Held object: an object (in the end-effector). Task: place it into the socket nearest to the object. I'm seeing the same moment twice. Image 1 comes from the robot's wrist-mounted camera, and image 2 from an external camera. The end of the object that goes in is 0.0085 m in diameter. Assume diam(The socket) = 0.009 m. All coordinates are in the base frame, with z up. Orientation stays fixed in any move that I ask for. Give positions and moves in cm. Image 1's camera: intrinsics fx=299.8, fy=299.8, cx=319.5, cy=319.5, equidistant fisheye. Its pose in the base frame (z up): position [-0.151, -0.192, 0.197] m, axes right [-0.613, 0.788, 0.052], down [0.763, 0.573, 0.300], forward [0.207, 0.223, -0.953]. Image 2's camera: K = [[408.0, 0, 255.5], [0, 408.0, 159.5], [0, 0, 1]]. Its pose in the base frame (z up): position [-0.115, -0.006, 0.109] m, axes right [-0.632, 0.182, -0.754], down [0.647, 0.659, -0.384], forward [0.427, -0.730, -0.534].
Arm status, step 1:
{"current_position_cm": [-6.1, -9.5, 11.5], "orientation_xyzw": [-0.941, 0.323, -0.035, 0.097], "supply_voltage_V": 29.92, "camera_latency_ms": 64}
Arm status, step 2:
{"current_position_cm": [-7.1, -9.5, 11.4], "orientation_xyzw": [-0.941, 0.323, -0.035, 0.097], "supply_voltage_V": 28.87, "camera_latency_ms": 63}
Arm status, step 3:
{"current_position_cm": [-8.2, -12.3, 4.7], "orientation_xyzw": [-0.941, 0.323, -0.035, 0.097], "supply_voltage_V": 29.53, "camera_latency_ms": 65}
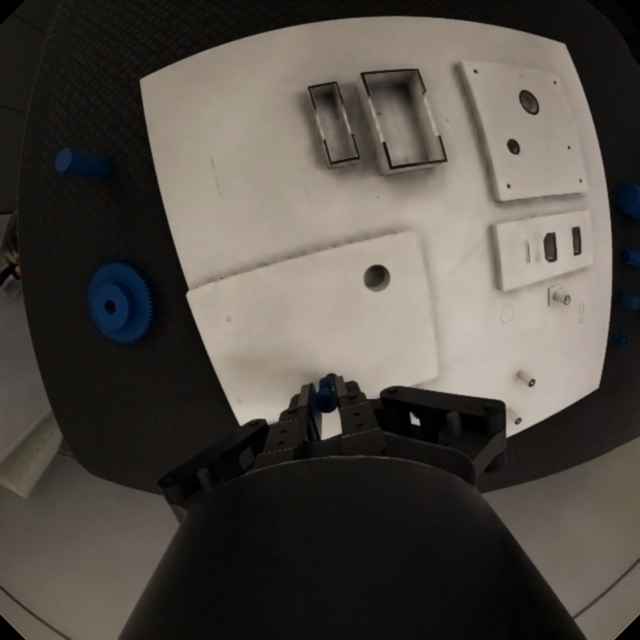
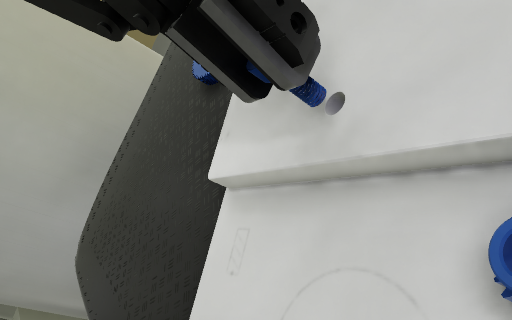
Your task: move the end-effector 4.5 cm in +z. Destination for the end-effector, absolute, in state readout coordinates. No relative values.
[-8.2, -12.3, 9.2]
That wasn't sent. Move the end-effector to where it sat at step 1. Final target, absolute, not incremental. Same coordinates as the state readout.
[-6.1, -9.5, 11.5]
